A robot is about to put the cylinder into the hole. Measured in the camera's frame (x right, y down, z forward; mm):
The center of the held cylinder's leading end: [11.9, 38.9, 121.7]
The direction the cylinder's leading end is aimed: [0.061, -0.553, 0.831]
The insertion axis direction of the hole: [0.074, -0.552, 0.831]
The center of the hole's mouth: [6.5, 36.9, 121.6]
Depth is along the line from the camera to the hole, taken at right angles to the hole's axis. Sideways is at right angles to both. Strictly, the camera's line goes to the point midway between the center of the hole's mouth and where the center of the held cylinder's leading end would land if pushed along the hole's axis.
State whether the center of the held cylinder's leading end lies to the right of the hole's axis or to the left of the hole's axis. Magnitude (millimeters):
right, 5.4 mm

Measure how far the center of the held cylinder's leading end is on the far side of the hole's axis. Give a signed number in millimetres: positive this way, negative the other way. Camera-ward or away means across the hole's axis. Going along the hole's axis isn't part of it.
+2.0

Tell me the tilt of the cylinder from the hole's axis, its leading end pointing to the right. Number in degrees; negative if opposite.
-1
